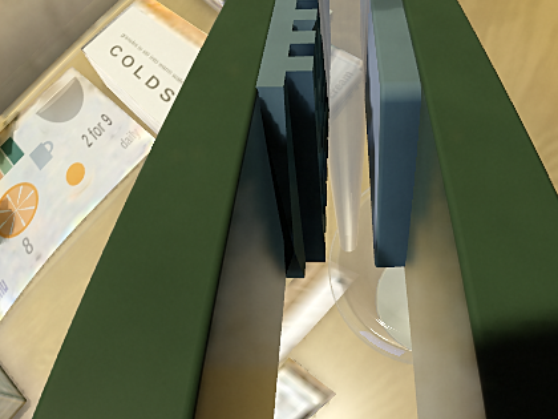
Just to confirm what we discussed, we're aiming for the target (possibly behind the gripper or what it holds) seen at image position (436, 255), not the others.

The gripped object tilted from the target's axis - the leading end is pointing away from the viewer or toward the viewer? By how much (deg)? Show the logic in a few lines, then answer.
Leading end at [348, 243]
50 mm back along its center line: [347, 222]
If it were straight, that would be at [326, 195]
The difference has a component of 28.8 px toward the viewer
At about 2.75 px/mm, that's 28.8 / 2.75 = 10.5 mm
Its rear end leans asin(10.5 / 50) = 12° that way, so its leading end points away from the viewer
Answer: 12 degrees away
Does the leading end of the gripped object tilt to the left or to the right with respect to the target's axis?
left
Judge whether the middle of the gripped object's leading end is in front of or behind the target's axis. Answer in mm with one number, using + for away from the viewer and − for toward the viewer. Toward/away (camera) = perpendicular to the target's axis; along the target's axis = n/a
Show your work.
Leading end at [348, 243], target at [436, 255]
Gap along the axis ≈ 7.0 mm
Pushed straight in, it lands at [350, 248]
Its miss has a component of 27.3 px away from the viewer
Scale that way ≈ 2.21 px/mm
Offset = 27.3 / 2.21 = 12.4 mm
Answer: 12.4
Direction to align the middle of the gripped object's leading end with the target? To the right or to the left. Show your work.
Leading end at [348, 243], target at [436, 255]
Gap along the axis ≈ 7.0 mm
Pushed straight in, it lands at [350, 248]
Its miss has a component of 81.9 px to the left
Scale that way ≈ 2.42 px/mm
Offset = 81.9 / 2.42 = 33.8 mm
Answer: right
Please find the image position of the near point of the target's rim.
[456, 328]
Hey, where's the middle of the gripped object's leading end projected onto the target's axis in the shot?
[436, 250]
